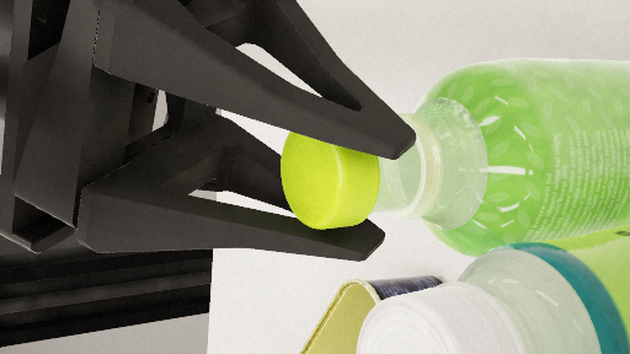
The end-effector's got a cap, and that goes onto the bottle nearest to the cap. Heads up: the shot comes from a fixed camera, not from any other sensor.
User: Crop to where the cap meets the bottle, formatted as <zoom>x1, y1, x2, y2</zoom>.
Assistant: <zoom>260, 30, 490, 260</zoom>
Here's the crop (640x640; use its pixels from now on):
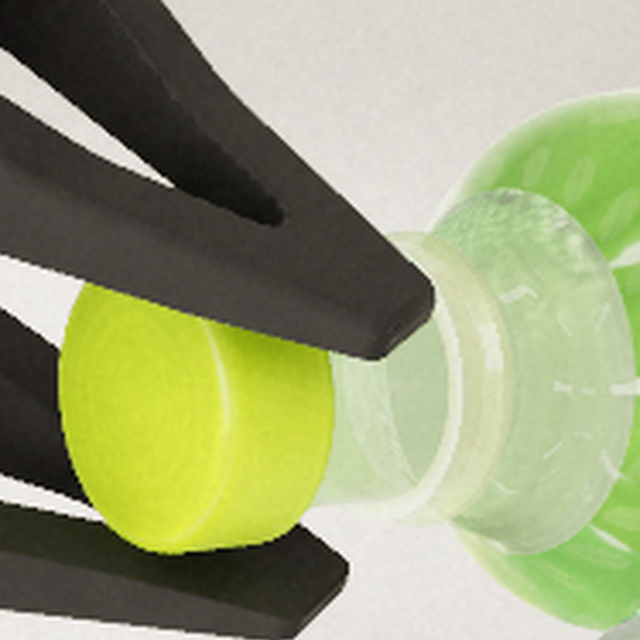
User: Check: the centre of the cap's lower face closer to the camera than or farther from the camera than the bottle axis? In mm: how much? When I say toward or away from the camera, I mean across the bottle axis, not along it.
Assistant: Closer, 11 mm
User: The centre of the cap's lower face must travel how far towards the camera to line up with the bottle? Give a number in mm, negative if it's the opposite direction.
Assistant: -11
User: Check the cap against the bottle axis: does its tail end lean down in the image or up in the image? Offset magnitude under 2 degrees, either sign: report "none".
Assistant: none
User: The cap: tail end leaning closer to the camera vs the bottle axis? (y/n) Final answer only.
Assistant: Yes
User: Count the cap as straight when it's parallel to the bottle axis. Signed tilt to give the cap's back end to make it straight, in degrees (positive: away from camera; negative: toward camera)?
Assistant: +1.7°
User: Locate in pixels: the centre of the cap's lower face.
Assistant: [237, 390]
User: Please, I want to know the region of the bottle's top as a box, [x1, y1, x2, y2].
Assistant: [222, 264, 368, 509]
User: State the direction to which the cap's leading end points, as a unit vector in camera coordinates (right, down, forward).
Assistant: [0.82, -0.09, 0.57]
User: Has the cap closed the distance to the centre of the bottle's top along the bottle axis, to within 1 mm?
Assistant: No
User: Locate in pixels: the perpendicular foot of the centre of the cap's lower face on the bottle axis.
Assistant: [174, 396]
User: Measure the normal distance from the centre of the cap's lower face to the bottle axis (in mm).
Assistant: 11 mm
